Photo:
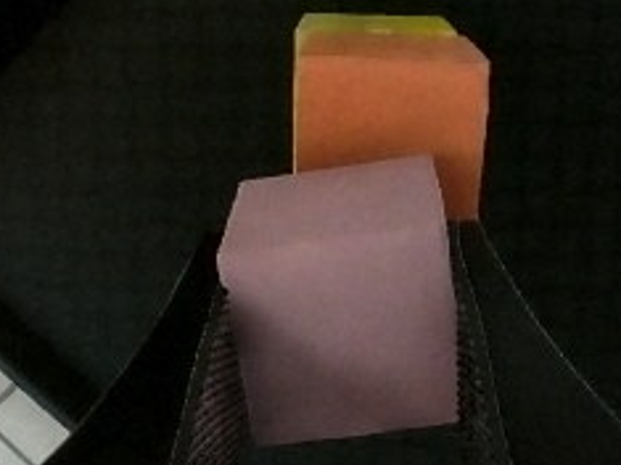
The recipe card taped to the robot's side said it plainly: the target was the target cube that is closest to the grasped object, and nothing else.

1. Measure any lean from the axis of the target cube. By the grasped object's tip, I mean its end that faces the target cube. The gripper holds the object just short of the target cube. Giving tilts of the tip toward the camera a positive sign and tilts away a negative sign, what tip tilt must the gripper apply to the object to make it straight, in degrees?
-4°
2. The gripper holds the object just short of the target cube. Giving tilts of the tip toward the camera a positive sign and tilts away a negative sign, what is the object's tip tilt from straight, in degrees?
+4°
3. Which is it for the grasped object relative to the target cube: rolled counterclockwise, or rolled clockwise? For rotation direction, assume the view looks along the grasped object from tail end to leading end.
counterclockwise
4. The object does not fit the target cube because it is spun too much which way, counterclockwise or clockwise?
counterclockwise
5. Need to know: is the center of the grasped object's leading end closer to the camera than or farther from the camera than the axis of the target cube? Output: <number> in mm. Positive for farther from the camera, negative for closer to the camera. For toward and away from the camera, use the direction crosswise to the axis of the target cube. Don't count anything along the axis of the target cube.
17.8
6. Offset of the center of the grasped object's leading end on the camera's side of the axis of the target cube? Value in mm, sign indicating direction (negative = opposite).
-17.8
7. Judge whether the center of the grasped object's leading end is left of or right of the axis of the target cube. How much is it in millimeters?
left, 8.0 mm
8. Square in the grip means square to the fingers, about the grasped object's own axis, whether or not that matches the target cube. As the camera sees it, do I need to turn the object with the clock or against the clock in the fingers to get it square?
with
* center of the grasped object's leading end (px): (348,254)
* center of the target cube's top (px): (390,152)
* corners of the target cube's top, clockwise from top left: (296,54), (491,59), (479,247), (292,241)
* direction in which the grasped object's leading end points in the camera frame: [0.09, -0.23, 0.97]
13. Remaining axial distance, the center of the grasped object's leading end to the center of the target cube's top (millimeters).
Can't tell exactly when looking along the axis: probably 0 to 17 mm. A look from the side would settle it.
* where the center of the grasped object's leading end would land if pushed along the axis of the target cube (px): (348,247)
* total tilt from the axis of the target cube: 4°
